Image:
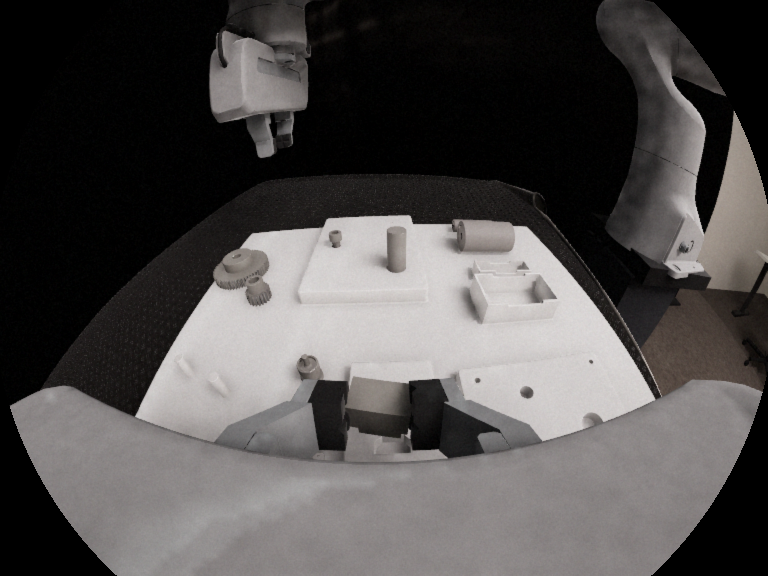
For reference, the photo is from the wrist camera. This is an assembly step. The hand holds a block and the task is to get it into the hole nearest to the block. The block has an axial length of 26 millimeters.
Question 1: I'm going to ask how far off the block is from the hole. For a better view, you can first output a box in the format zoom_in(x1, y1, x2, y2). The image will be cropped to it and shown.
zoom_in(340, 390, 440, 490)
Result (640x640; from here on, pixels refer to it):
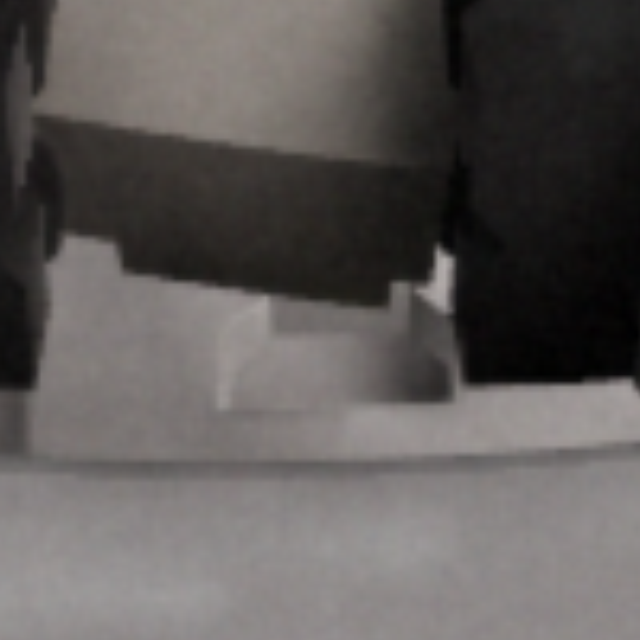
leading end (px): (265, 235)
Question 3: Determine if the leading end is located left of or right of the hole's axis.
left
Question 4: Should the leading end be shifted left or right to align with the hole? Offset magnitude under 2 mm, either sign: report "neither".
right
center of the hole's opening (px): (341, 347)
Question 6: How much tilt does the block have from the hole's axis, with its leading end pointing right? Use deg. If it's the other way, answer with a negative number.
-1
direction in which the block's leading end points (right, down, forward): [0.01, 0.79, 0.61]
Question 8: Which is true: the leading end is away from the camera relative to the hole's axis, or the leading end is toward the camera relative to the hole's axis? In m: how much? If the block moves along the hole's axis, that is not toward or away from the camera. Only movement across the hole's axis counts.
0.003 m toward
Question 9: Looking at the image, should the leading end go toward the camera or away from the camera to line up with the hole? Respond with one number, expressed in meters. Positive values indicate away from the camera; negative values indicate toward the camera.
0.003
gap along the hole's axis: 0.031 m
